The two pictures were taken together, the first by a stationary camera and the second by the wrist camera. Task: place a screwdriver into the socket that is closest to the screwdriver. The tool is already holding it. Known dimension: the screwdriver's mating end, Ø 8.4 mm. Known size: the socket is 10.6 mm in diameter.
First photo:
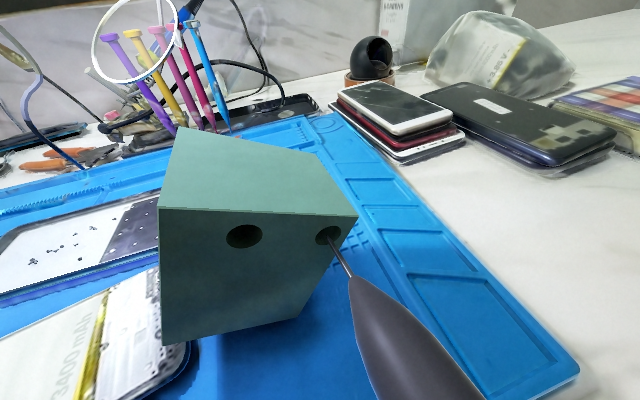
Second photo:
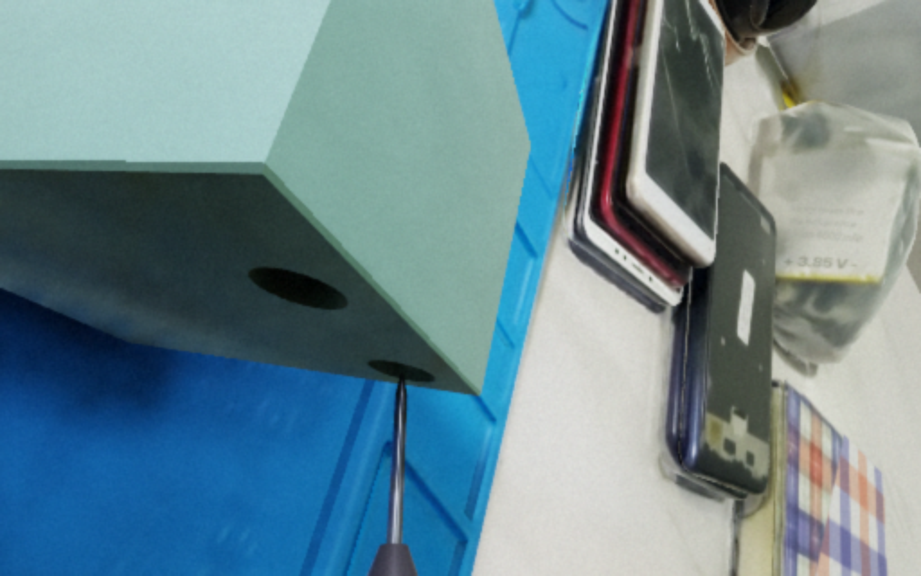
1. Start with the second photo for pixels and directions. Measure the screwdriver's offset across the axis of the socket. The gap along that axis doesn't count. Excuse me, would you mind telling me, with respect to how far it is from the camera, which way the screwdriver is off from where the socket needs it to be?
Too near the camera

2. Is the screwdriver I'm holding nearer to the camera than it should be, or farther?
It's nearer than it should be.

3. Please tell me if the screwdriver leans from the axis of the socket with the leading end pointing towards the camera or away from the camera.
Away

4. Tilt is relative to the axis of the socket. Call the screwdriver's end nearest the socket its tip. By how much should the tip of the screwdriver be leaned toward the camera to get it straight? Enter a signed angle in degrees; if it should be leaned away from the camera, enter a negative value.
16°

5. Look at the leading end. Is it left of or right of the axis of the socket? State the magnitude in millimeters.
Right, 0.1 mm

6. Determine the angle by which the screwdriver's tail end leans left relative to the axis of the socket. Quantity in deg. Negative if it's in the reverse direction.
-11

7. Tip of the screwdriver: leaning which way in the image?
Left
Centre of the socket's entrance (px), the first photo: [328, 235]
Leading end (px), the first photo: [326, 235]
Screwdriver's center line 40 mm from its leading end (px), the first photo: [389, 337]
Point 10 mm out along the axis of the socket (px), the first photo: [339, 257]
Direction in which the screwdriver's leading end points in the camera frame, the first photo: [-0.29, -0.36, 0.89]
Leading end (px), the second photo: [402, 374]
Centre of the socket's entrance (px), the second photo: [401, 371]
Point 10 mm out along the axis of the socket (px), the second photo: [384, 438]
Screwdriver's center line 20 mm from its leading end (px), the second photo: [395, 515]
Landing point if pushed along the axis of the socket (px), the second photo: [403, 369]
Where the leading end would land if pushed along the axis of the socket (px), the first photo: [325, 234]
